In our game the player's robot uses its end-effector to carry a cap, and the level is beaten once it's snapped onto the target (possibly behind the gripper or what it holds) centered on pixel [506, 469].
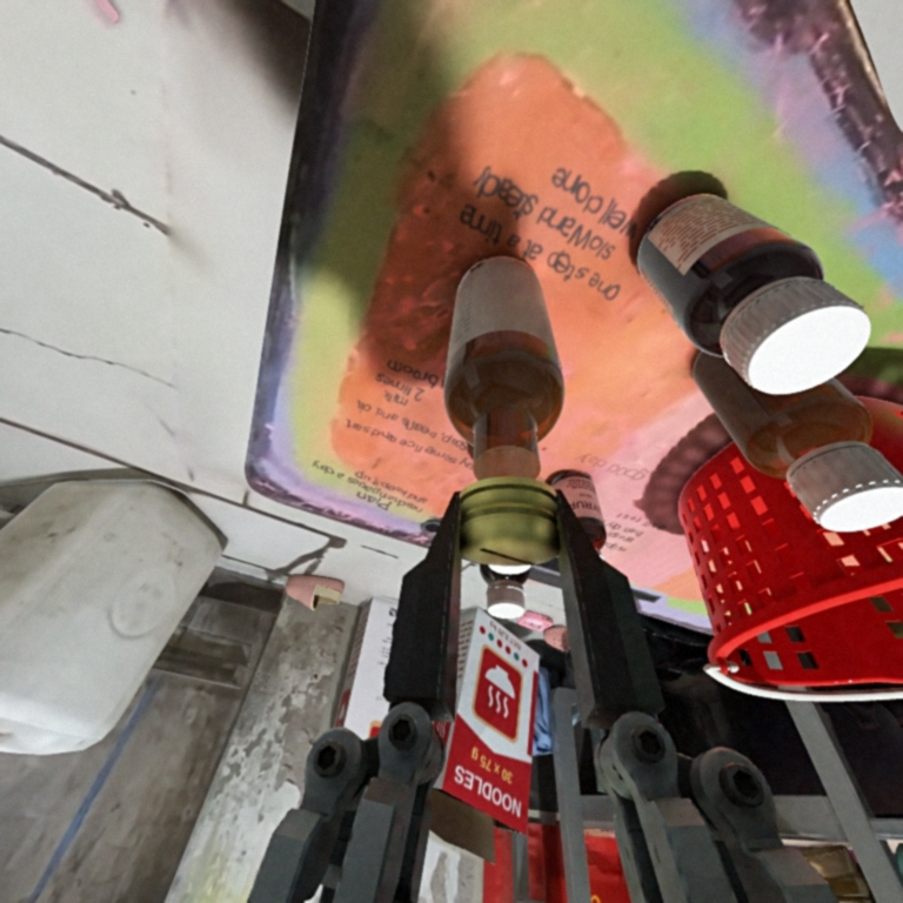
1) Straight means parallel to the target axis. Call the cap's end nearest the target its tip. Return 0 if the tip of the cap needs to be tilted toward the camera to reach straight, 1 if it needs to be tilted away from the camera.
1

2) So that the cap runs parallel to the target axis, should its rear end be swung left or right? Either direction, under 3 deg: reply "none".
none

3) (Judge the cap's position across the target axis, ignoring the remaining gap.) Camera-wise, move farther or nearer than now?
Nearer

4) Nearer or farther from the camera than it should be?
farther

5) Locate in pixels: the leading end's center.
(507, 496)

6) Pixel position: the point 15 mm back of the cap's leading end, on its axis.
(508, 543)

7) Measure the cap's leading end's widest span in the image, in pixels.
97 px

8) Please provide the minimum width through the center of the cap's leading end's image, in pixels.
40 px

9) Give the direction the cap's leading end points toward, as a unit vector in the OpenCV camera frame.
[0.04, -0.86, 0.51]

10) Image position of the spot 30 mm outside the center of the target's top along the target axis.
(510, 550)

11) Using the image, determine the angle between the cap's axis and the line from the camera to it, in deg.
66 deg

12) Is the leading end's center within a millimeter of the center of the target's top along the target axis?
No

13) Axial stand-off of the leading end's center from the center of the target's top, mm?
9.9 mm

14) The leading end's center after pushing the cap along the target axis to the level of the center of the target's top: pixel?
(506, 472)

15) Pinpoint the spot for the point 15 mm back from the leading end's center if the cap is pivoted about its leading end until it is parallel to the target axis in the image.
(508, 537)

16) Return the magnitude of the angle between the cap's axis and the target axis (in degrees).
14 deg
